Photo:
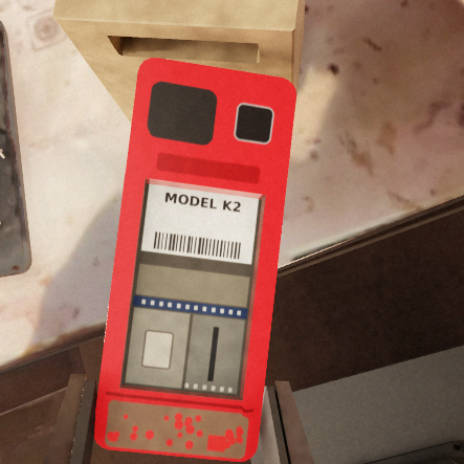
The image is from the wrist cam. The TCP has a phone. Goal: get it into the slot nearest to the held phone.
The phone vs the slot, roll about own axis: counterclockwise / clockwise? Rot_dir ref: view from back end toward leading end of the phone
clockwise
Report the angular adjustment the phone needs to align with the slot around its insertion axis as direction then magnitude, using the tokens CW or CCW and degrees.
CCW 14
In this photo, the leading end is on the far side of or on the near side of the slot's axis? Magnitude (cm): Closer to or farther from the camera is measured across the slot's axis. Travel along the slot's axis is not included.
0.91 cm to the near side
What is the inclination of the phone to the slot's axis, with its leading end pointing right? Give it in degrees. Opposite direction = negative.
-1
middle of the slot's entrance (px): (184, 49)
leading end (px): (217, 76)
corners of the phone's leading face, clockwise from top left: (144, 55), (293, 79), (283, 95), (145, 73)
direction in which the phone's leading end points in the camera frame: [0.12, -0.99, 0.05]
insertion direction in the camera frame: [0.13, -0.99, 0.06]
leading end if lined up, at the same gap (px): (180, 83)
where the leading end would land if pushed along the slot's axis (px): (222, 41)
